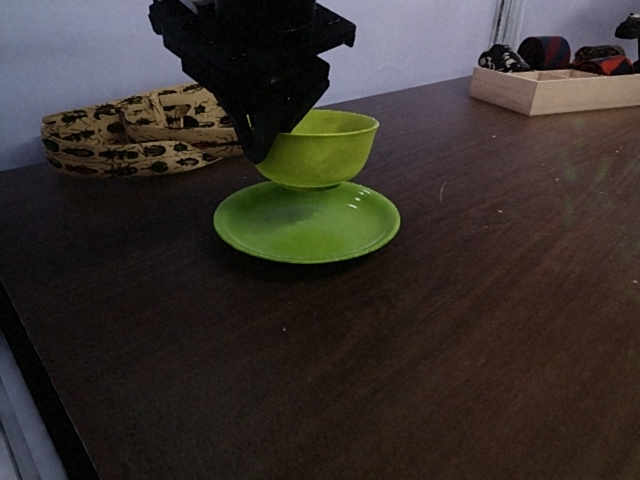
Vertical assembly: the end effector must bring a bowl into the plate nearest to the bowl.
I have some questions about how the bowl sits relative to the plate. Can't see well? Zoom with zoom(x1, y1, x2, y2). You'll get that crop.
zoom(180, 10, 510, 340)
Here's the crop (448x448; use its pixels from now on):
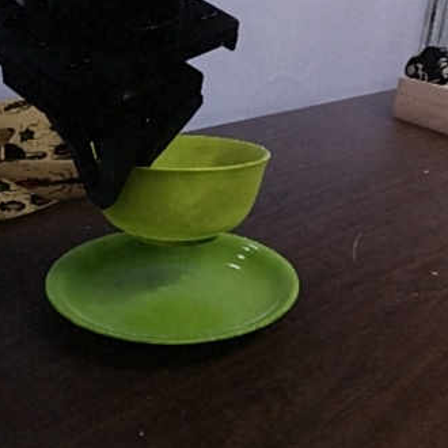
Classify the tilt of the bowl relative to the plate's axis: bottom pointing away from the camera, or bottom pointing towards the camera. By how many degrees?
5° towards
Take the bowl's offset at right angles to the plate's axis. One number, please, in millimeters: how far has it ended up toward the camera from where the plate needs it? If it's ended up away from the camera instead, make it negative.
-24 mm
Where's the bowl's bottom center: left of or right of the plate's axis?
Right
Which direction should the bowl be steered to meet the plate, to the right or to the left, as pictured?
It should be steered to the left.
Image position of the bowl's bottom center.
x=175, y=232
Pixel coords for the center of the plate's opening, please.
x=172, y=274
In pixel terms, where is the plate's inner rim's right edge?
x=289, y=274
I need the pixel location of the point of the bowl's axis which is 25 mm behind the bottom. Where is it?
x=175, y=192
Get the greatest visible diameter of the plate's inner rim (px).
237
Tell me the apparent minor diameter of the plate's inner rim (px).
107
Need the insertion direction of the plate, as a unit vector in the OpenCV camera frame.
[-0.01, 0.87, 0.50]
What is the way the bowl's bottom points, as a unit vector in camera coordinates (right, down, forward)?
[-0.02, 0.91, 0.42]
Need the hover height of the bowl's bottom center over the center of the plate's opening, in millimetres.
18
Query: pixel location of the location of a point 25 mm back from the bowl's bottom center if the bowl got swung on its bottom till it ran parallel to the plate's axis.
x=175, y=193
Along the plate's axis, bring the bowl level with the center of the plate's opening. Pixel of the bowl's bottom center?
x=175, y=257
